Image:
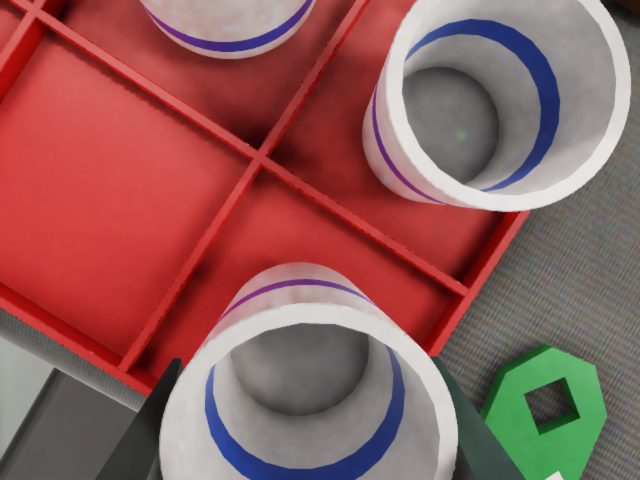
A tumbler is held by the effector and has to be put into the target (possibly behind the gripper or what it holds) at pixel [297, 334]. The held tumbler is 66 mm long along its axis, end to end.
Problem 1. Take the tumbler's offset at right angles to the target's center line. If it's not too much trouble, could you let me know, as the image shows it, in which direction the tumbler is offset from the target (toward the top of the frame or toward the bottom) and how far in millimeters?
Toward the top of the frame, 1.1 mm
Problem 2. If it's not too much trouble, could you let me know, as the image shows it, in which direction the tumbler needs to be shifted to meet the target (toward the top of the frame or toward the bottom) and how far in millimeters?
Toward the bottom of the frame, 1.1 mm
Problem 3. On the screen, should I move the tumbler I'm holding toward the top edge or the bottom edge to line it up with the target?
bottom
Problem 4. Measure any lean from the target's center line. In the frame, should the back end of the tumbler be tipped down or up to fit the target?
up
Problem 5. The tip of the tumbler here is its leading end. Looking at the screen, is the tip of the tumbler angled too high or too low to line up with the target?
Too high
